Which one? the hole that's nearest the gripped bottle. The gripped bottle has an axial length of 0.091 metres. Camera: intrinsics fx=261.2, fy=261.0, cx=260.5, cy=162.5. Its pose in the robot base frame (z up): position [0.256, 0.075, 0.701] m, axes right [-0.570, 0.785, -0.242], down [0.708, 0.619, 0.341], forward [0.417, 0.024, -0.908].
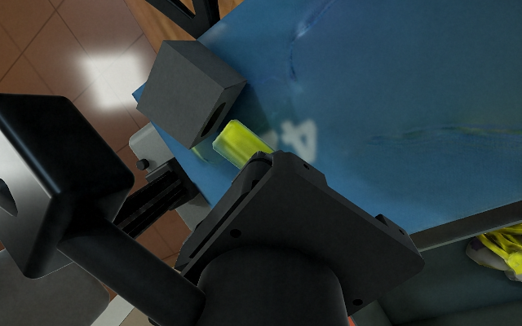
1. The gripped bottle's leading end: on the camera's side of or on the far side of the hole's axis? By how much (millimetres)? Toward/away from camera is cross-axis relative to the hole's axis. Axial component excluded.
Hard to tell from this view: probably between 13.0 mm to the camera's side and 0.0 mm. I'd look again from closer, or from another side.

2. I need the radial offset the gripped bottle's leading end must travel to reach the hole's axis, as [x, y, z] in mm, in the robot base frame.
[-1.9, 0.0, -2.7]

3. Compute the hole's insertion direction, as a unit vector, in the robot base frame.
[0.00, -1.00, 0.00]

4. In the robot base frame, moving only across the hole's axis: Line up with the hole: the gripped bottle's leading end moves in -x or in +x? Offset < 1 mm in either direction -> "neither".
-x

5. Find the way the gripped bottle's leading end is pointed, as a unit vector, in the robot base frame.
[-0.07, -0.98, 0.17]

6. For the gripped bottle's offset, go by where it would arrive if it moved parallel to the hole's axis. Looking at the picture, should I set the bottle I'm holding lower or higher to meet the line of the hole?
higher

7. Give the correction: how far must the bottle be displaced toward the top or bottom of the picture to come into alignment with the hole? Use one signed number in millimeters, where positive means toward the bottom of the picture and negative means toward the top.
-2.9 mm

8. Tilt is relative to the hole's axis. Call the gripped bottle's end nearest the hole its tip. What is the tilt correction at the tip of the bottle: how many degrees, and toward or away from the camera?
11° away from the camera

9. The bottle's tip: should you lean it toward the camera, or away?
away

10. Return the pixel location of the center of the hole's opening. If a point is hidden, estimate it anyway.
(213, 120)

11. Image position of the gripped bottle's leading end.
(221, 131)

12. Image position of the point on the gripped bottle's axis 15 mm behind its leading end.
(238, 145)

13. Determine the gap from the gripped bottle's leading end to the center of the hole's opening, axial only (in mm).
9.8

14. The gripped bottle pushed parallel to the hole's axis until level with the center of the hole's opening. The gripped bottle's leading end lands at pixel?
(210, 122)

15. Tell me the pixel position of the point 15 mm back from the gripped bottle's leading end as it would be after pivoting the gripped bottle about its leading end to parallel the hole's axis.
(238, 145)

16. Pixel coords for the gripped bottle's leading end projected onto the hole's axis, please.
(224, 128)

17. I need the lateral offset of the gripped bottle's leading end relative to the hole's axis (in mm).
3.3
